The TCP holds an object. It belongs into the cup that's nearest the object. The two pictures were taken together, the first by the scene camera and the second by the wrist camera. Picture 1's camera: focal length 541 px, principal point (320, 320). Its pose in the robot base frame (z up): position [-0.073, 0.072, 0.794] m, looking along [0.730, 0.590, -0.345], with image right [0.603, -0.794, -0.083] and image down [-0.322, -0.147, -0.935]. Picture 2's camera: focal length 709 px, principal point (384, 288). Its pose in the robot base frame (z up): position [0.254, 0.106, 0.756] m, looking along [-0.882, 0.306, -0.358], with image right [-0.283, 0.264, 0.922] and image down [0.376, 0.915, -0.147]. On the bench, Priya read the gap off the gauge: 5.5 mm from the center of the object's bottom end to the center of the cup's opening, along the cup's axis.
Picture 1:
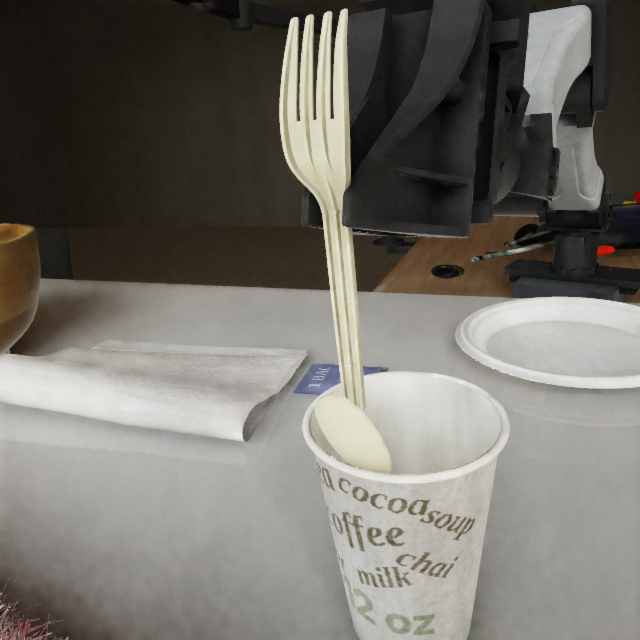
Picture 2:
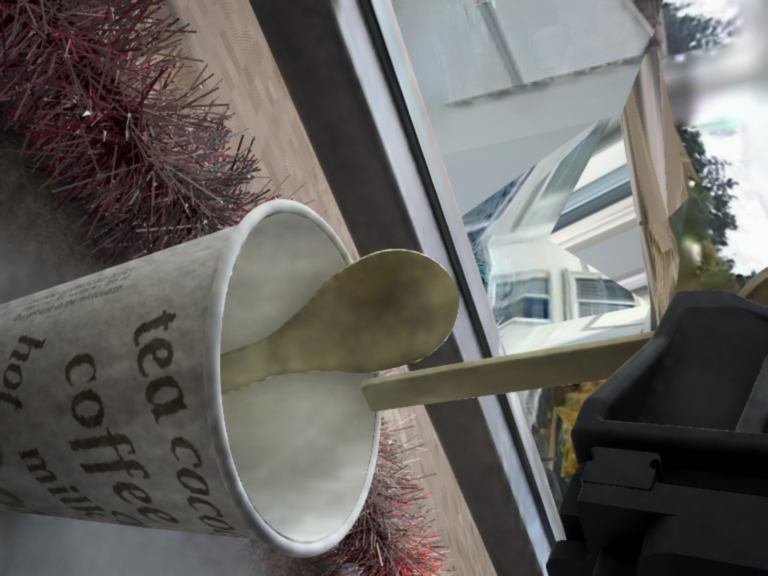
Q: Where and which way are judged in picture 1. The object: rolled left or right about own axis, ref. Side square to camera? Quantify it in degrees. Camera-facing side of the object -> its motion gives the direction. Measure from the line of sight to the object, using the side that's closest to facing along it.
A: Left, 27 deg
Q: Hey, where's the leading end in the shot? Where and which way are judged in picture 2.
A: (366, 396)
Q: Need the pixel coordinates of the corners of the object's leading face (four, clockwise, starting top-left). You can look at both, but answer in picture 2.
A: (362, 379), (373, 405), (371, 413), (359, 386)
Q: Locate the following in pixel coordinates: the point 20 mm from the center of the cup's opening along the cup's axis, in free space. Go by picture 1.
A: (403, 373)
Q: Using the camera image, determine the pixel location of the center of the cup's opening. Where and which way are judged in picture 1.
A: (404, 415)
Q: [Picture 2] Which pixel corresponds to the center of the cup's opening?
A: (313, 370)
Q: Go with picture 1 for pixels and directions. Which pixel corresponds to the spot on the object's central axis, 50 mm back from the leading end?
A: (344, 302)
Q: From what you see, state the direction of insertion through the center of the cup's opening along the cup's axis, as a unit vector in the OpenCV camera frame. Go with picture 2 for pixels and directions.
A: [-0.92, 0.15, 0.36]
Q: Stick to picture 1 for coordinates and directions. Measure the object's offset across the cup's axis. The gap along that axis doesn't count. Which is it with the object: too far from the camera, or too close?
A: Too close to the camera, 2.8 mm.
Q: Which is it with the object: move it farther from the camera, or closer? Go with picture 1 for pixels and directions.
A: Move it farther from the camera, 2.8 mm.
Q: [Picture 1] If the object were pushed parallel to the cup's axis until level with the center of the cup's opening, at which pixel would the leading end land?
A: (355, 420)
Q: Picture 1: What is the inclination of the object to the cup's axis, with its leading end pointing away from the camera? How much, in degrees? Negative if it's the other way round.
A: 4
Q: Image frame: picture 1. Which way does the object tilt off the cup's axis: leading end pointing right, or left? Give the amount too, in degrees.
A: Right, 1 deg
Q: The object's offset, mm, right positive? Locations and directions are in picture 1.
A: -21.3 mm
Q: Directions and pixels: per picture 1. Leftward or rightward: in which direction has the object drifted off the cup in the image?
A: Leftward
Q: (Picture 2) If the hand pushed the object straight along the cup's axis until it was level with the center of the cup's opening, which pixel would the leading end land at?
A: (348, 397)
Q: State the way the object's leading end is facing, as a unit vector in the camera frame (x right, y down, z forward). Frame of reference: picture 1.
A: [0.11, 0.90, 0.41]
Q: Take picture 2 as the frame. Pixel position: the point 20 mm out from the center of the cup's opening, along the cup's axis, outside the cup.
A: (385, 361)
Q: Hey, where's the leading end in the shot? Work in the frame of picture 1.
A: (354, 409)
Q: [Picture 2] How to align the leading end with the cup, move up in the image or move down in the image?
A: Up
